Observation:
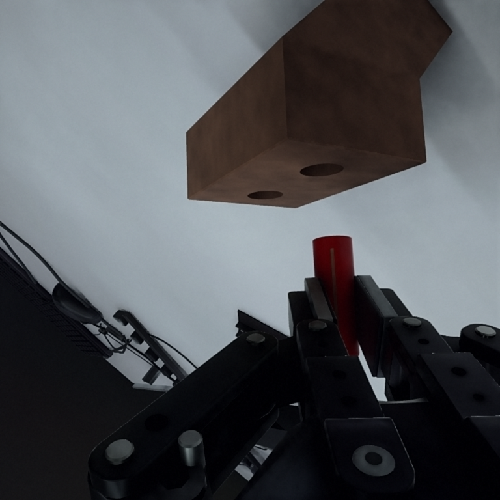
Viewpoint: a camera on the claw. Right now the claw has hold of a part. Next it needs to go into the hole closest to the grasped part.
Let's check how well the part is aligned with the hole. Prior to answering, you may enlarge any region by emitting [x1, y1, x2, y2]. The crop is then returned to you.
[200, 140, 430, 370]
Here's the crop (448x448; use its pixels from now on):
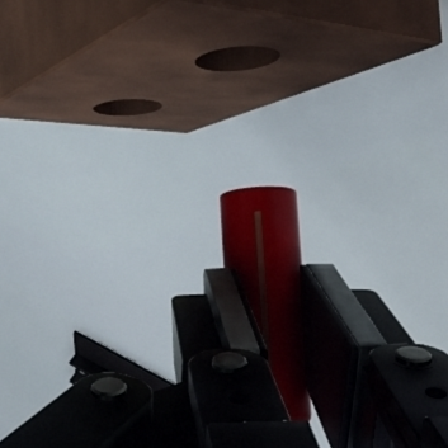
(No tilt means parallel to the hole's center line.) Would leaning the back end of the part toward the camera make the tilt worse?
Yes
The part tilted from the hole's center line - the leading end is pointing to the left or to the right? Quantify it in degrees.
0°
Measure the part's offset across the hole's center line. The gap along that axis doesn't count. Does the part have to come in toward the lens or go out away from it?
in
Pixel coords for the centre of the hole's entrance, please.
[237, 59]
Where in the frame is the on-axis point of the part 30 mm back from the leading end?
[267, 342]
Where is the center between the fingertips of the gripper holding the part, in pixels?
[262, 309]
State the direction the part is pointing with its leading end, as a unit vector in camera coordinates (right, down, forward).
[-0.03, -0.98, 0.17]
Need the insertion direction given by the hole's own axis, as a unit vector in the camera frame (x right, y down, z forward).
[-0.04, -0.99, 0.11]
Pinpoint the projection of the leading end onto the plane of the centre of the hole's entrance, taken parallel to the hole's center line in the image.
[250, 72]
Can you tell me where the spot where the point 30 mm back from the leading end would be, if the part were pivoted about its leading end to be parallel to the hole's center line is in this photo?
[266, 342]
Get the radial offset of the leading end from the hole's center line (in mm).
10.7 mm
